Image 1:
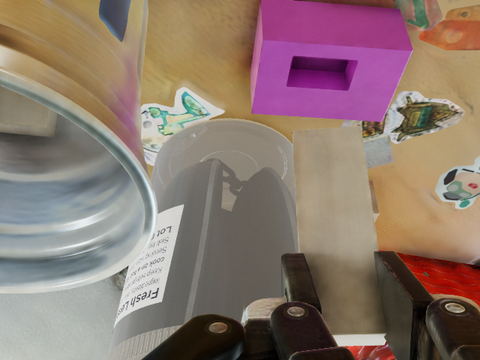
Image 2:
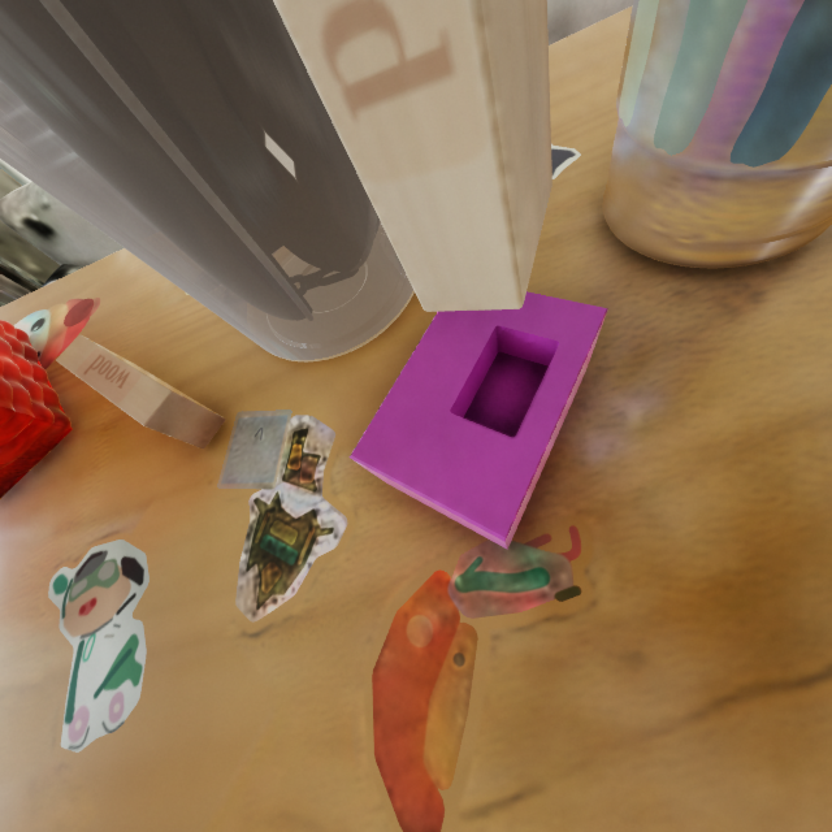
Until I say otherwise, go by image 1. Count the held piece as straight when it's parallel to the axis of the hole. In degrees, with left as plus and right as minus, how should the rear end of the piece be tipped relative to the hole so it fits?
-2°
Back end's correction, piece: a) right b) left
a
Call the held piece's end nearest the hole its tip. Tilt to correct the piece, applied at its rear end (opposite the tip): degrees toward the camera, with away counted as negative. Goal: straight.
7°
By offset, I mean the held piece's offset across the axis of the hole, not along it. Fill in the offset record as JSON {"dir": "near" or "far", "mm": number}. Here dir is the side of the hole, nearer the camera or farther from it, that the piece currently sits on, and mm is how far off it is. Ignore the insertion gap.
{"dir": "far", "mm": 1.5}
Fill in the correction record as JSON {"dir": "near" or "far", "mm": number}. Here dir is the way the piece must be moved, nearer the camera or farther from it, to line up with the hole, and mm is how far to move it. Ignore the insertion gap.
{"dir": "near", "mm": 1.5}
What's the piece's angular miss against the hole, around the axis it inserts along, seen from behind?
12 degrees counterclockwise
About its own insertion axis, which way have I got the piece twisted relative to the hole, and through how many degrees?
Counterclockwise, through 12 degrees.
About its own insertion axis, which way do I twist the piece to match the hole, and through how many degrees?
Clockwise, through 12 degrees.
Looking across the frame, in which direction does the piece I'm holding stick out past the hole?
To the left.
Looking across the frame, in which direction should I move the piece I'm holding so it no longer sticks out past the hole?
To the right.
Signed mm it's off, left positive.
2.0 mm
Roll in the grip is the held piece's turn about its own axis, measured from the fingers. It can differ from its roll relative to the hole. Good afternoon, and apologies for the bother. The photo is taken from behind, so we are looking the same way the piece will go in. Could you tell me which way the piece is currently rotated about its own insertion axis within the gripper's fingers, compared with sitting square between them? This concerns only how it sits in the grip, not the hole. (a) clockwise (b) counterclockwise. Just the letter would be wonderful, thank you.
b
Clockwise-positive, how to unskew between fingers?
+7°
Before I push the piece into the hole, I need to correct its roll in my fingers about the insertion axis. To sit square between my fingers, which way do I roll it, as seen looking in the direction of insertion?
Clockwise
